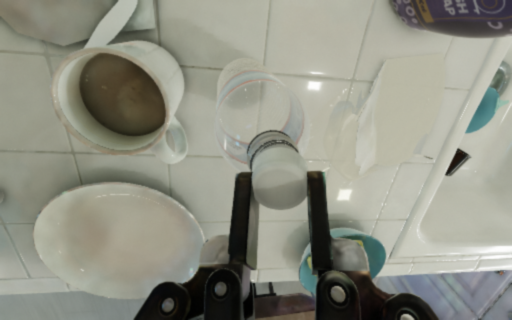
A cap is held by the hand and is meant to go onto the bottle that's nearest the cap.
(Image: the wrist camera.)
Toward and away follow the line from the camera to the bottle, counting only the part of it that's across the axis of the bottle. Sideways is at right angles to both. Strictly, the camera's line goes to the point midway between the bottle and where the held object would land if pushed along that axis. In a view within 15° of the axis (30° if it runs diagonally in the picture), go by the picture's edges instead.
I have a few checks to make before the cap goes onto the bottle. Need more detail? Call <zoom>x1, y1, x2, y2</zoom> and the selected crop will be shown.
<zoom>220, 100, 330, 210</zoom>
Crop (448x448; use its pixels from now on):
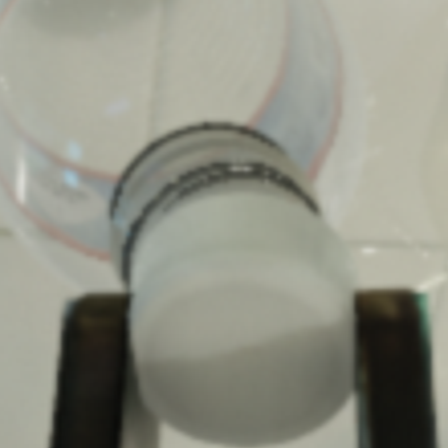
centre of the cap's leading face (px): (244,291)

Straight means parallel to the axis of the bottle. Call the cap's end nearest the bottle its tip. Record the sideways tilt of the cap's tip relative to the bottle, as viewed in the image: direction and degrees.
Right, 14°

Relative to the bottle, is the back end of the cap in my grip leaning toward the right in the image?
No

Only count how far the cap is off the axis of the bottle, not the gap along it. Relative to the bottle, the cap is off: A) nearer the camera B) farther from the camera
A

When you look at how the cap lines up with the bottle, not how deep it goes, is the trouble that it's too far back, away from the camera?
No
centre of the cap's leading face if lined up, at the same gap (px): (242,302)
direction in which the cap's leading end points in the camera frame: [0.11, -0.53, 0.84]

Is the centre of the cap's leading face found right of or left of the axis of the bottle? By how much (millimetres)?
right, 0.7 mm

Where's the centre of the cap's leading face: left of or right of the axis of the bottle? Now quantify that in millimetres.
right, 0.7 mm
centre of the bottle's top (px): (233,279)
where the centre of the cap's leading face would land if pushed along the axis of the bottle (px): (235,268)
